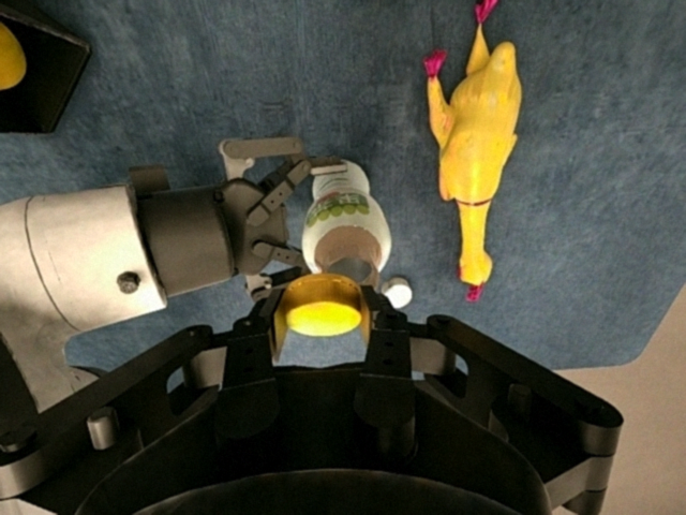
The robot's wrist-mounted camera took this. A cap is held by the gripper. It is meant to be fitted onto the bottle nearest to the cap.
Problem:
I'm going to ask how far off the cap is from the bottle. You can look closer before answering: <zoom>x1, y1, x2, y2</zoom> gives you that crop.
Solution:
<zoom>230, 190, 400, 360</zoom>
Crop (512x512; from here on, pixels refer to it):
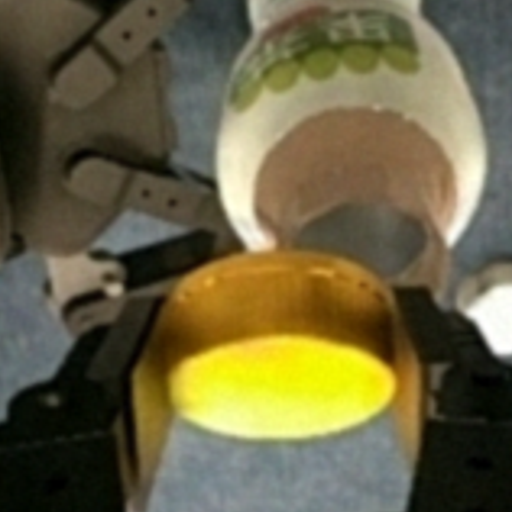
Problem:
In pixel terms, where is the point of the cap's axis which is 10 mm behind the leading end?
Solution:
(280, 359)
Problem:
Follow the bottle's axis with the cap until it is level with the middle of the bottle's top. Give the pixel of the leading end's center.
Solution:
(280, 279)
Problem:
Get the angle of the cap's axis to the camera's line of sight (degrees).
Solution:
60
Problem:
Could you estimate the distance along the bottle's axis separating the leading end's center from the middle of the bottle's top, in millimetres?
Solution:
9.7
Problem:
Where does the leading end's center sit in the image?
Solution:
(280, 308)
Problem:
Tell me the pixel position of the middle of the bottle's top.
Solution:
(363, 272)
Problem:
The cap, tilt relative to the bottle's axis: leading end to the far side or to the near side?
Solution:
near side
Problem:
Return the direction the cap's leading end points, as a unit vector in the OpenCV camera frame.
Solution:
[-0.05, -0.80, 0.60]
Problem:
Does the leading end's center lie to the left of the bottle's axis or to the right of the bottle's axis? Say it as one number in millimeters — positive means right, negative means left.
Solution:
-15.5
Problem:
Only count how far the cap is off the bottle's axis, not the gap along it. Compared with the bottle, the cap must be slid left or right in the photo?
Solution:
Right
